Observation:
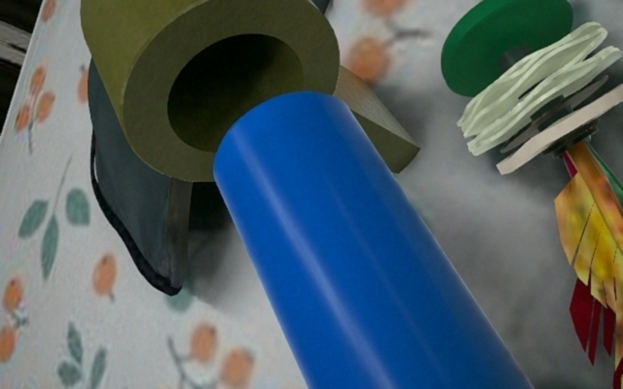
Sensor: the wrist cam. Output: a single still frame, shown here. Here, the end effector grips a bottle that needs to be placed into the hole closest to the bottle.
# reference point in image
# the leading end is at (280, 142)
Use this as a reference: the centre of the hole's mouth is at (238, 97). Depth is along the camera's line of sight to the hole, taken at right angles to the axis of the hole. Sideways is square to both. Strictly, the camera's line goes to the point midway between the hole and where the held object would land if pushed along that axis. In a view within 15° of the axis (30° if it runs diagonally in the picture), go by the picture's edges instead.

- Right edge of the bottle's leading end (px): (343, 106)
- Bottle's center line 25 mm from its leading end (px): (326, 225)
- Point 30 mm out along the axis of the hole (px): (287, 176)
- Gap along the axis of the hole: 19.0 mm
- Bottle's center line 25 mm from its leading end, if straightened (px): (329, 217)
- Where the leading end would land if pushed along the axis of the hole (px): (250, 94)
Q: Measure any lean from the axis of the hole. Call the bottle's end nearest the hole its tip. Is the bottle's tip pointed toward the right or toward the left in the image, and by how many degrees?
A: Toward the right, 3°
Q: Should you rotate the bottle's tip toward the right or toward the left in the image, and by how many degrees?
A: Toward the left, 3°
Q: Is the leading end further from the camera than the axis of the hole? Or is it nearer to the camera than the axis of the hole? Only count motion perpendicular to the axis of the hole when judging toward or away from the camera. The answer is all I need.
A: Further
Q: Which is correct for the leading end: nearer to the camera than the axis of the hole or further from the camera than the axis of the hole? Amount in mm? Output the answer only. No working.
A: 1.4 mm further
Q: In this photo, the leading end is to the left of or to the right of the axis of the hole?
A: Right
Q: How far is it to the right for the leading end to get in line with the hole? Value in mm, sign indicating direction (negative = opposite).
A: -2.9
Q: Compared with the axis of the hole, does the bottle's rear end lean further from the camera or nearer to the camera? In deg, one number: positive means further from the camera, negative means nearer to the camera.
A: +5
